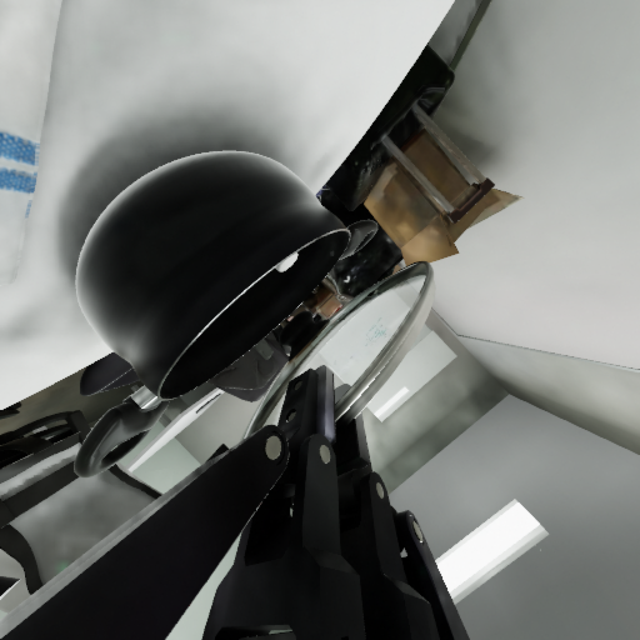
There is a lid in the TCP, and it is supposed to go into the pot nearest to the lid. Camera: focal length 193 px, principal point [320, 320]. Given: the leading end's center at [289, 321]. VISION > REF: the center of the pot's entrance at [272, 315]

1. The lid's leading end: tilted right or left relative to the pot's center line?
left

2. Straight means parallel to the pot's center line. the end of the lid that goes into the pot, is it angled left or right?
left

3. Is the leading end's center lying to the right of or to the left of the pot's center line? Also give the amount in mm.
right, 8.6 mm

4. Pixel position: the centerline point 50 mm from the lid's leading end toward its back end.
[324, 354]

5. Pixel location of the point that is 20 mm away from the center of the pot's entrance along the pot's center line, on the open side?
[284, 327]

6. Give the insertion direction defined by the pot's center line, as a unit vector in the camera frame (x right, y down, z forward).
[-0.69, -0.73, -0.02]

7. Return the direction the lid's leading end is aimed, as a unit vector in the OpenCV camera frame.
[-0.72, -0.69, -0.02]

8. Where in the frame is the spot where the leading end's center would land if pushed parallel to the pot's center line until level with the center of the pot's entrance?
[275, 306]

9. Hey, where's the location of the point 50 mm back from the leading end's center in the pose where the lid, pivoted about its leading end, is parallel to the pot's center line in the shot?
[322, 356]
